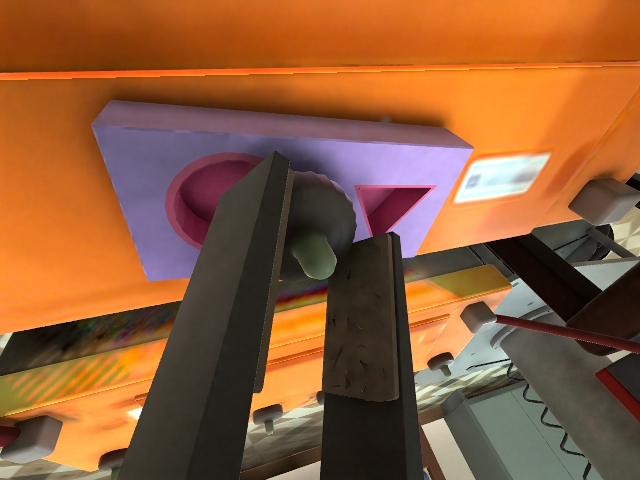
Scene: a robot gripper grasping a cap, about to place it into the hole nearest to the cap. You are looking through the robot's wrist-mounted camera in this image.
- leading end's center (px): (296, 222)
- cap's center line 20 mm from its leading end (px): (318, 260)
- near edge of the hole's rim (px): (220, 160)
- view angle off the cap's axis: 35.4 deg
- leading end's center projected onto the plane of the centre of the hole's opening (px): (290, 202)
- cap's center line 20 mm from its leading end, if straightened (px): (312, 268)

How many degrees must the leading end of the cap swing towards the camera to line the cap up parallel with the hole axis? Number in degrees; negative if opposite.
7.0

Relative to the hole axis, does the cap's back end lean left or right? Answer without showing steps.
right
